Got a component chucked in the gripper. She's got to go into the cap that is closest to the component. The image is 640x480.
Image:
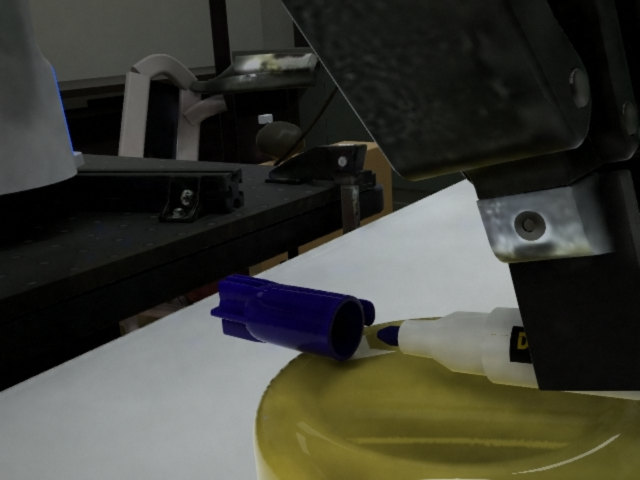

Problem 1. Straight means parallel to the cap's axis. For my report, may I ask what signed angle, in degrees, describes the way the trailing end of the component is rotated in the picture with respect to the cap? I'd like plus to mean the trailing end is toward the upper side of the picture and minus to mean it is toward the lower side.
+5.8°
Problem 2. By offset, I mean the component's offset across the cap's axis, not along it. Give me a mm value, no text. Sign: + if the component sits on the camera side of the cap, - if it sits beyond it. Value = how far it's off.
5.9
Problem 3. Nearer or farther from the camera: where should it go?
farther
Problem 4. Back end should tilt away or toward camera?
away
